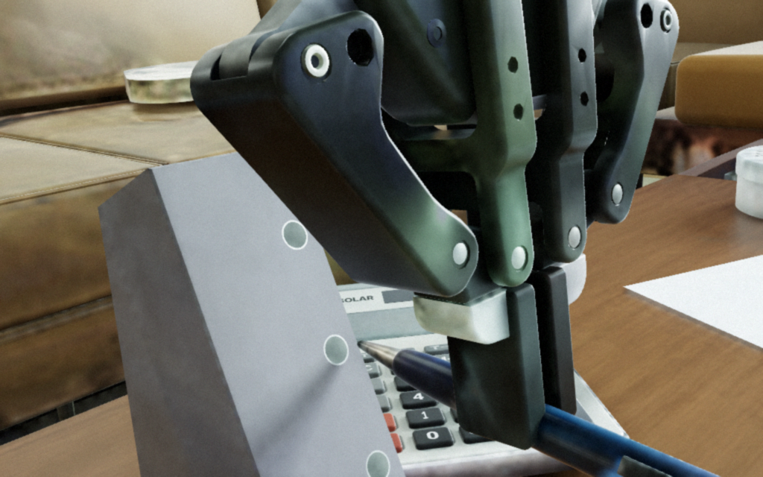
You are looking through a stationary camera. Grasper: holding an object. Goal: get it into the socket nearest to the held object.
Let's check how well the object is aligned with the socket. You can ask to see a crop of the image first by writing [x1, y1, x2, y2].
[290, 240, 440, 390]
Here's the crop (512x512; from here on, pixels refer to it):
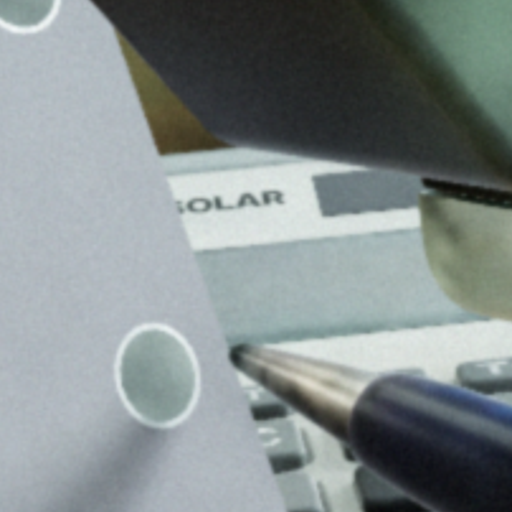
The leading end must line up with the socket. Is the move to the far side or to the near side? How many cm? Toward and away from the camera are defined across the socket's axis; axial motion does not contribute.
0.6 cm to the near side
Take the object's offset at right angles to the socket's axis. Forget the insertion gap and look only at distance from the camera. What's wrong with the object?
Too far from the camera.
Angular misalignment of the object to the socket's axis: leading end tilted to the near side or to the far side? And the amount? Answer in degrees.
0.9° to the near side
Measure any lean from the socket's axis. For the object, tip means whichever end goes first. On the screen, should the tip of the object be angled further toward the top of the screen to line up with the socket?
No
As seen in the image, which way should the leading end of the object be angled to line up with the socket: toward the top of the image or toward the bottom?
bottom
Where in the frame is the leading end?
(233, 352)
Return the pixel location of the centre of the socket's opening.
(158, 375)
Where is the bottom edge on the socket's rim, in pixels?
(169, 421)
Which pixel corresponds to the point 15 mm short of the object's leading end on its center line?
(359, 408)
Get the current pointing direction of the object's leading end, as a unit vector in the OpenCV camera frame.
[-0.69, -0.21, 0.69]
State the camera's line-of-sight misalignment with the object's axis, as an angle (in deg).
47.4
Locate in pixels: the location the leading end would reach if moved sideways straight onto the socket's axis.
(176, 370)
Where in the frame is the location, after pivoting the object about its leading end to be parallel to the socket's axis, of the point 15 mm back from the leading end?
(349, 320)
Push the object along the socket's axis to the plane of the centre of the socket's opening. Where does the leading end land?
(215, 357)
